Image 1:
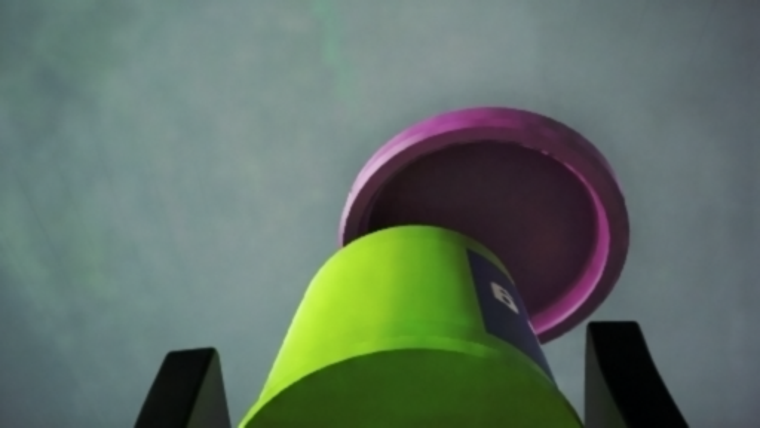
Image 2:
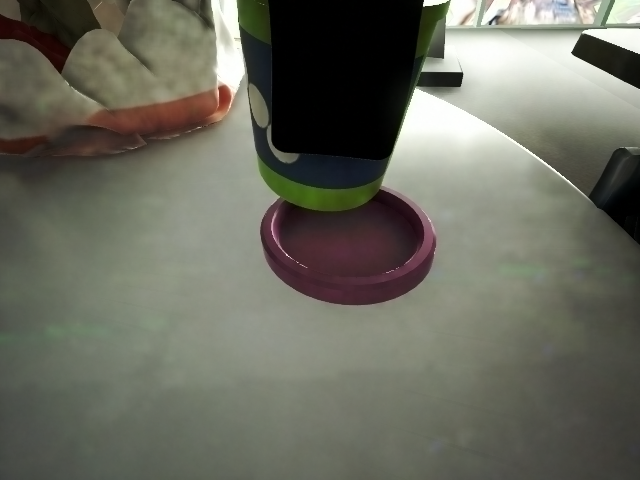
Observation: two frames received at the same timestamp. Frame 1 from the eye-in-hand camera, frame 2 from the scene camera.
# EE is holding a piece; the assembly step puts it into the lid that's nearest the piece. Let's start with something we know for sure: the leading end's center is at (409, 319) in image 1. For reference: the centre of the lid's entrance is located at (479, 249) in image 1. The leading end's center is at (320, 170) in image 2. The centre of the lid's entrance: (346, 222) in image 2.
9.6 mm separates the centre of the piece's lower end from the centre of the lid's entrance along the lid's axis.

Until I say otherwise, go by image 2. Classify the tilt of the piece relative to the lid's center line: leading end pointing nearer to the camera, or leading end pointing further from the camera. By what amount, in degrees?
6° further

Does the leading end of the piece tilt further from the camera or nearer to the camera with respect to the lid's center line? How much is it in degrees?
6° further

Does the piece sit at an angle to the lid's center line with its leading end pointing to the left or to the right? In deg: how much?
7° left

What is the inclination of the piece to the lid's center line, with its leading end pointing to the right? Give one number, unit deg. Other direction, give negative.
-7

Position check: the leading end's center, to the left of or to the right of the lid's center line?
Left

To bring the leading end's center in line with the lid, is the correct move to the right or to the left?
Right

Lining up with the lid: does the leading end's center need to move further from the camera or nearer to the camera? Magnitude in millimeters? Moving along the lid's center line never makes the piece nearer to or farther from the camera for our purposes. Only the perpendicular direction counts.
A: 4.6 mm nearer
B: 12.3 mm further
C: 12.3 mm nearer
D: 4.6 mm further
C

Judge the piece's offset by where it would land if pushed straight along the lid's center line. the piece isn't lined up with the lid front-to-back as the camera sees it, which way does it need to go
forward, toward the camera
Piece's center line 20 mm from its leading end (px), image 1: (411, 383)
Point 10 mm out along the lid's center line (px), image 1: (479, 281)
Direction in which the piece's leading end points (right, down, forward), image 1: [0.01, -0.37, 0.93]
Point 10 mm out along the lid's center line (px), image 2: (347, 191)
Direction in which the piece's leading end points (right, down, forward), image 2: [-0.10, 0.70, 0.71]
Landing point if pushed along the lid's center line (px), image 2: (320, 198)
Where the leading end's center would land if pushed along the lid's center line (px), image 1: (413, 288)

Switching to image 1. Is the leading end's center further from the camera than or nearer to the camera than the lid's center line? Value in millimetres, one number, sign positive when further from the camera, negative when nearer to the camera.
9.3

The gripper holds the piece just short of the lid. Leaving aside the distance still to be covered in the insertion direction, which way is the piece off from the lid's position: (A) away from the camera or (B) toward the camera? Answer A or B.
A

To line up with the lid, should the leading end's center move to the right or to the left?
Right

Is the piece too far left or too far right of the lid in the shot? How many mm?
Left, 11.2 mm
